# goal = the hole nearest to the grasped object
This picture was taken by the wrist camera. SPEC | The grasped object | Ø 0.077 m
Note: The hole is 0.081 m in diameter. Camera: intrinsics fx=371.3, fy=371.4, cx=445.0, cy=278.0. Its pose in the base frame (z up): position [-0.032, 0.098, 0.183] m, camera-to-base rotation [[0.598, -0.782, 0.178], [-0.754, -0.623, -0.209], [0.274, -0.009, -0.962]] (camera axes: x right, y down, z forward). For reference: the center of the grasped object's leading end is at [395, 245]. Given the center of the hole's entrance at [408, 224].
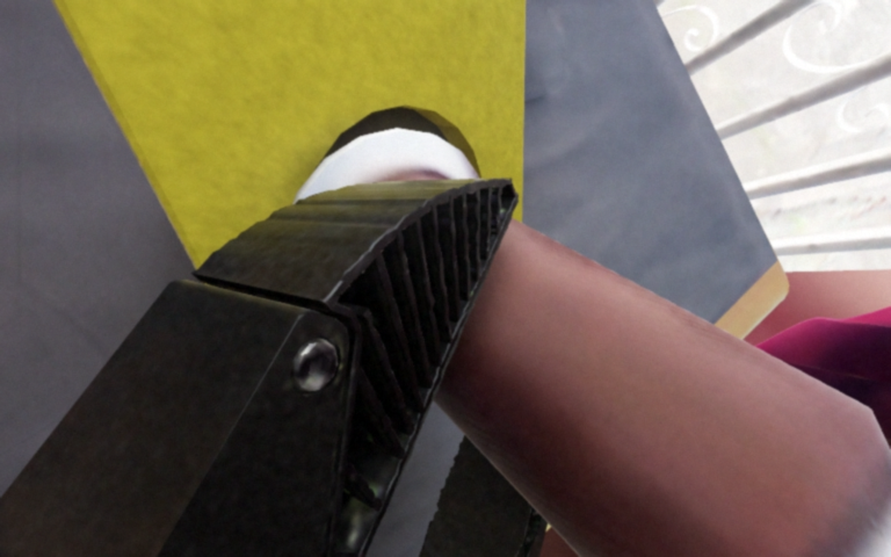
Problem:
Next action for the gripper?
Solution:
Swing the grasped object's back end 6.6 degrees up in the image, pivoting on its leading end. Shift the grasped object 9 mm up in the image and 7 mm away from the camera. Then guide it straight in.
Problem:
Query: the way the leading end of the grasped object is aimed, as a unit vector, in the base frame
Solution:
[0.12, 0.58, -0.80]
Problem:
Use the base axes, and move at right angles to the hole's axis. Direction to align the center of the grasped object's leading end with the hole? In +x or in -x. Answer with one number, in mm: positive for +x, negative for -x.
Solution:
+11
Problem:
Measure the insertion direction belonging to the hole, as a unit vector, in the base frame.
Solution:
[0.00, 0.58, -0.82]
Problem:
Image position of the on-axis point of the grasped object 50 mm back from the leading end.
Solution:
[490, 318]
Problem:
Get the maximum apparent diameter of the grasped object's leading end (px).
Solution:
223 px
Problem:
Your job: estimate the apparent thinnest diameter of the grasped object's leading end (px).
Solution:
180 px
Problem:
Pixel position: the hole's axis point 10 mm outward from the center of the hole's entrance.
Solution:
[424, 231]
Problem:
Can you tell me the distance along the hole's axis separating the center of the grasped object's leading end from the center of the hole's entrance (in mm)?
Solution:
7 mm
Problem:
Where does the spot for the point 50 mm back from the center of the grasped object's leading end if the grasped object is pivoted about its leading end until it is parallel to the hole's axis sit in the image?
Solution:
[503, 300]
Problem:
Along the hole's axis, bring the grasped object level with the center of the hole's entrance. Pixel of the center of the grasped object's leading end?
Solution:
[384, 239]
